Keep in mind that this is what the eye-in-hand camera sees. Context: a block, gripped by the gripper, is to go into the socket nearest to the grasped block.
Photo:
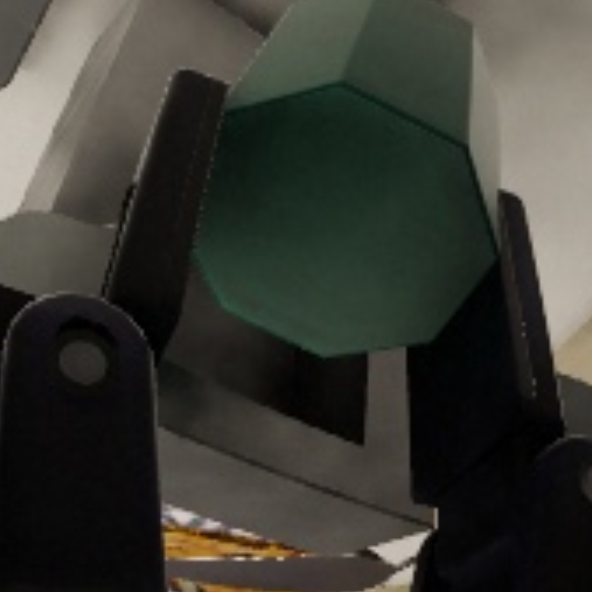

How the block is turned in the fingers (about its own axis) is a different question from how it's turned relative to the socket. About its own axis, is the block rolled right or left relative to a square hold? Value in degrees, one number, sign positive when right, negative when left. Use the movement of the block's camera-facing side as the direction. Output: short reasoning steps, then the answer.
Across its leading end, its midline runs from (250, 220) to (357, 274)
Square in the fingers, that would run from (247, 228) to (358, 265)
So it's rolled about 13° left
=> -13

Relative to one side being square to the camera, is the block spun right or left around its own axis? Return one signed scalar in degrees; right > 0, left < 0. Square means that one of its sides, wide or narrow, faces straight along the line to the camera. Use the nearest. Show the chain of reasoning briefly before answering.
Across its leading end, its midline runs from (250, 220) to (357, 274)
Square to the camera, that would run from (252, 217) to (356, 277)
So it's rolled about 6° right
=> 6

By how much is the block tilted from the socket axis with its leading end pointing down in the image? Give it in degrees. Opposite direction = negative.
19

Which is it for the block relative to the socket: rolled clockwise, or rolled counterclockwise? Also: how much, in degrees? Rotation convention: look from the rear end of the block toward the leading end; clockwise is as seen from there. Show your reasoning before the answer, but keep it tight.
Across its leading end, its midline runs from (250, 220) to (357, 274)
Matched to the socket, that would run from (247, 229) to (358, 264)
So it's rolled about 14° clockwise
=> 14° clockwise

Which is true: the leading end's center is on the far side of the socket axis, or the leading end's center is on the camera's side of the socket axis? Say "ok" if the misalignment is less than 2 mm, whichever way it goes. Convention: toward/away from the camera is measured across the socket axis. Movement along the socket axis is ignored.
camera's side
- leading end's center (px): (304, 247)
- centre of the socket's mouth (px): (284, 297)
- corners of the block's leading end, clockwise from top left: (283, 155), (377, 203), (331, 365), (208, 304)
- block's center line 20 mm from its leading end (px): (361, 148)
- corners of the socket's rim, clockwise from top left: (210, 151), (375, 250), (363, 448), (159, 358)
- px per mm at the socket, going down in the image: 6.1
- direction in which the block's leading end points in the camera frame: [-0.41, 0.77, 0.49]

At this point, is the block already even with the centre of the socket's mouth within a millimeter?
no
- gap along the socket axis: 12.8 mm
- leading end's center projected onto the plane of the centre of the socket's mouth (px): (254, 281)
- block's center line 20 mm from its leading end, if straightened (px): (395, 183)
